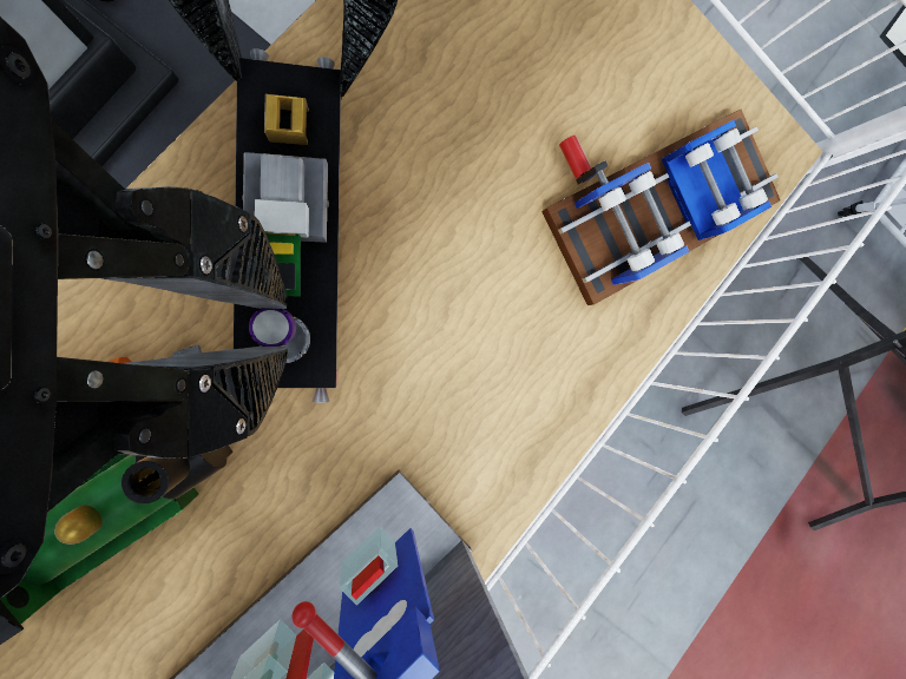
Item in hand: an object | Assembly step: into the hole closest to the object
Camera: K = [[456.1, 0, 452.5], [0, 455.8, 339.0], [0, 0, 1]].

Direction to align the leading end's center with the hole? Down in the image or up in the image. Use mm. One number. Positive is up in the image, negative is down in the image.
-5.4
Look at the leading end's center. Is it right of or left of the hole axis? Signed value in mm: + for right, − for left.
-1.5
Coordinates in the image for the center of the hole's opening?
x=283, y=339
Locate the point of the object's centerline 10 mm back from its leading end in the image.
x=270, y=327
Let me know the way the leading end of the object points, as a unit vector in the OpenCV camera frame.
[-0.18, -0.01, 0.98]
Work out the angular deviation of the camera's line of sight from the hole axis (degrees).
10°
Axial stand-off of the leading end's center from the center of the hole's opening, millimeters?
Hard to tell when looking along the axis: probably 0 to 23 mm. A side view would settle it.
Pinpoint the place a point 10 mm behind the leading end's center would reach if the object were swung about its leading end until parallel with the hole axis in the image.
x=270, y=327
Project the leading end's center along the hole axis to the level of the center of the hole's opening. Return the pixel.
x=280, y=327
